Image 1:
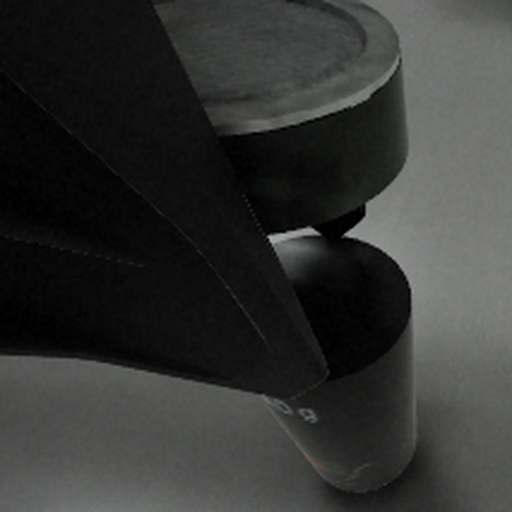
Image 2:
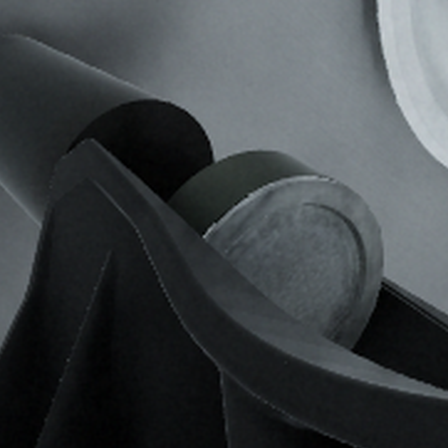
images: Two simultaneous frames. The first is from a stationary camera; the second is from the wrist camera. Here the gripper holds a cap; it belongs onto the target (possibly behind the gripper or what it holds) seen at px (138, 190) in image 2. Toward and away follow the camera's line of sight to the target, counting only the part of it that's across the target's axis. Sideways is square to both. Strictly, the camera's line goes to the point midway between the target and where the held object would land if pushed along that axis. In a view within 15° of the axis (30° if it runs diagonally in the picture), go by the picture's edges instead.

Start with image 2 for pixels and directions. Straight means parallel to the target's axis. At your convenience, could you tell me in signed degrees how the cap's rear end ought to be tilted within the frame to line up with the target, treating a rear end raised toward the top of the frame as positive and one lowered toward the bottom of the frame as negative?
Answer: +4°

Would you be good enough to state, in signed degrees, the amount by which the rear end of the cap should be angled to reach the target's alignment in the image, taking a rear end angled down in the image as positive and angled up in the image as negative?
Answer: -4°

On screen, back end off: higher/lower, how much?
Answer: Lower, 4°

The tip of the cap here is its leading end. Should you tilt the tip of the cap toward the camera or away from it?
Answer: toward

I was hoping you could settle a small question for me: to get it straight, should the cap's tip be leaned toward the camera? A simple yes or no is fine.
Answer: Yes
